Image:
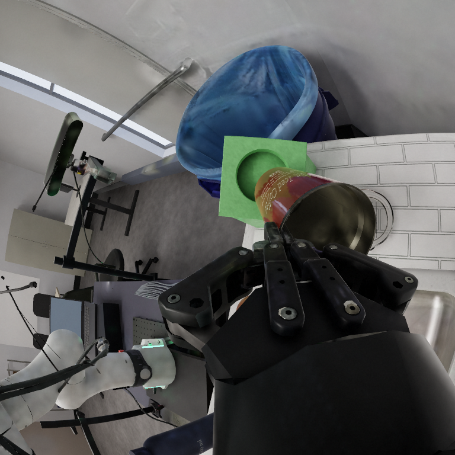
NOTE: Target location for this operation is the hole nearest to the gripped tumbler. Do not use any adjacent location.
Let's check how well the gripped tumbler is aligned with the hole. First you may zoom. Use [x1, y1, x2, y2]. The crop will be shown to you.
[200, 120, 360, 280]
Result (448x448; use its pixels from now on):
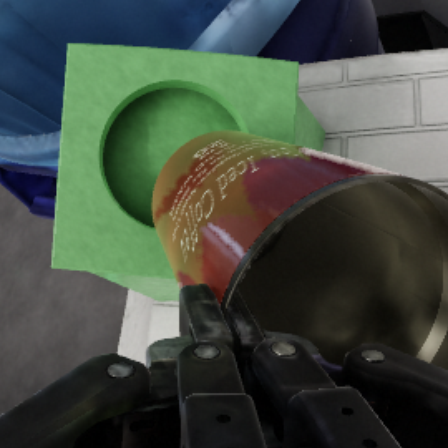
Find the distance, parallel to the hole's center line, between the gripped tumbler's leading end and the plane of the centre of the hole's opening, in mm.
Can't tell exactly when looking along the axis: about 0 to 32 mm. A look from the side would help.
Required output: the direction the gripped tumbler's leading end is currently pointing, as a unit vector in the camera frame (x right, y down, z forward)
[-0.07, -0.39, 0.92]
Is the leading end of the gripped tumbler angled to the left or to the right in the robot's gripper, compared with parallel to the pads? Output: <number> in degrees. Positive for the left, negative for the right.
5
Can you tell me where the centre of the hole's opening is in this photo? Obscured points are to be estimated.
(176, 156)
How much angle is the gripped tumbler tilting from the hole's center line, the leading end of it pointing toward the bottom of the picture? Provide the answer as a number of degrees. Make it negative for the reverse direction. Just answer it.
-14
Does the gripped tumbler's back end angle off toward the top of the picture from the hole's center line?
No
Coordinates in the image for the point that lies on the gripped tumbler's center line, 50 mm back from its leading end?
(259, 234)
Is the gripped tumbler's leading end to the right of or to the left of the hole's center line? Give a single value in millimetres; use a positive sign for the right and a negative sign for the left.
22
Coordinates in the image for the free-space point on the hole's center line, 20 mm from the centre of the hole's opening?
(177, 152)
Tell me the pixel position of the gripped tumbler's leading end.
(223, 202)
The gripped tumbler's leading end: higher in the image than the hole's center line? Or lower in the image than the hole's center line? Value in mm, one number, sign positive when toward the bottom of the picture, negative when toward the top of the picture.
23
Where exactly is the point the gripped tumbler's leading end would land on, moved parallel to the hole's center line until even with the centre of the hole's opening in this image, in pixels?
(220, 202)
